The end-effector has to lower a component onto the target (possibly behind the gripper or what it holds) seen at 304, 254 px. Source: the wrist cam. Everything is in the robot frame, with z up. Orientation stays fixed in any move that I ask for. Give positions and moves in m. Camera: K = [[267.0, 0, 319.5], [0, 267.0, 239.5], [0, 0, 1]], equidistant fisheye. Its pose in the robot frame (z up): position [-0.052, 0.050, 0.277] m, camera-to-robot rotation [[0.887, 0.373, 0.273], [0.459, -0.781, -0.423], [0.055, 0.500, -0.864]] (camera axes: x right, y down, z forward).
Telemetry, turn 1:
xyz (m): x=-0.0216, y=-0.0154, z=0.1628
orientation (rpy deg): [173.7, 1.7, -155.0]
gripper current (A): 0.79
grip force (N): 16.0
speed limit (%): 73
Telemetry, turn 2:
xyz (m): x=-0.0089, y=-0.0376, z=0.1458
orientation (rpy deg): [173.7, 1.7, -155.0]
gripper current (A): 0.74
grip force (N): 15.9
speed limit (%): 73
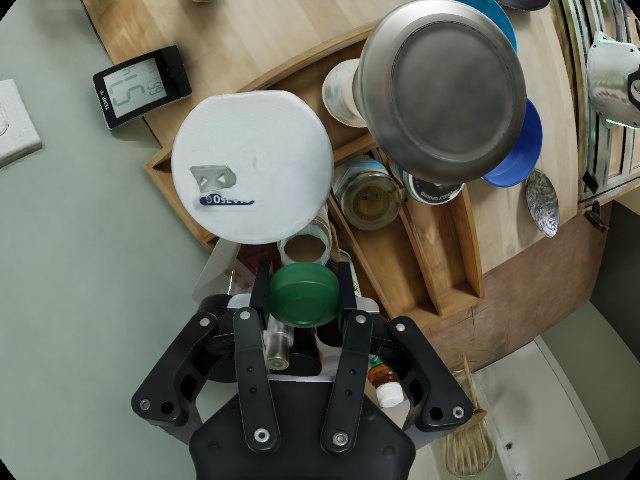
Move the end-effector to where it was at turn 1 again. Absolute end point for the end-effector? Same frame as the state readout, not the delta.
x=-0.0216, y=-0.0154, z=0.1628
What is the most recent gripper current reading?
0.74 A
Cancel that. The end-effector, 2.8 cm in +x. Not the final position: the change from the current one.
x=0.0280, y=0.0000, z=0.0000
